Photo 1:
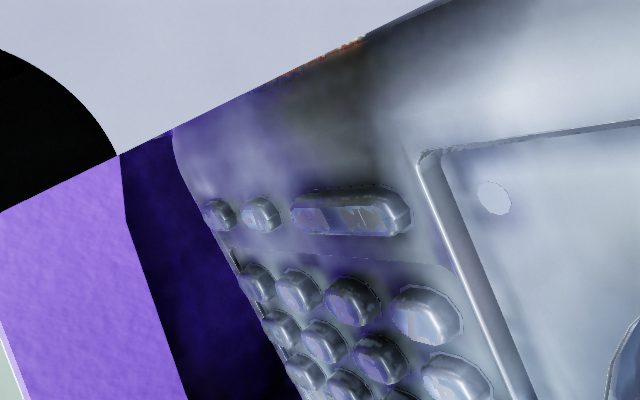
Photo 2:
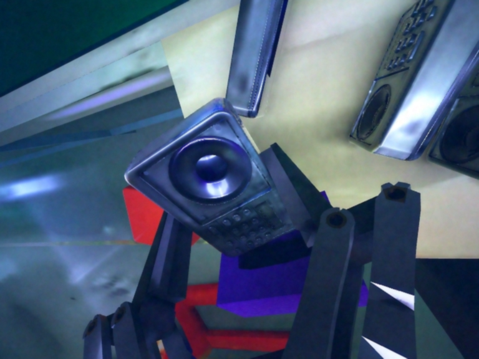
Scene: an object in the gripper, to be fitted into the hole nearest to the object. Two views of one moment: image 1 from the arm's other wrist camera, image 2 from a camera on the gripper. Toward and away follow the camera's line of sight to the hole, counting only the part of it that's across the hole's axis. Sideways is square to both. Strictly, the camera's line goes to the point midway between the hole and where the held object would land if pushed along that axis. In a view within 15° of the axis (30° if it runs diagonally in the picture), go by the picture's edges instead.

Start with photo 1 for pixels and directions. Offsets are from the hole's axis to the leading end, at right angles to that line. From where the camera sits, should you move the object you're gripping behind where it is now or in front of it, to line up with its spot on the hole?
In front
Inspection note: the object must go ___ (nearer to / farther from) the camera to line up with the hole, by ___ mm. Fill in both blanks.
Nearer to, 4.0 mm
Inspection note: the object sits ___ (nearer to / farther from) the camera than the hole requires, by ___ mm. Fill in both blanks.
Farther from, 4.0 mm
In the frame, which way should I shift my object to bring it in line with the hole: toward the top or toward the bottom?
bottom
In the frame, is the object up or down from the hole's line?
It's up from the line in the frame.
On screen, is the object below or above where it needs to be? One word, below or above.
above
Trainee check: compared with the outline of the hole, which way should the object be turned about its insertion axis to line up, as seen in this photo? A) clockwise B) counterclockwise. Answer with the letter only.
A
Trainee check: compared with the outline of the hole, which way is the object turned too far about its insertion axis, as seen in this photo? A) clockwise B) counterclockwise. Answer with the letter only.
B
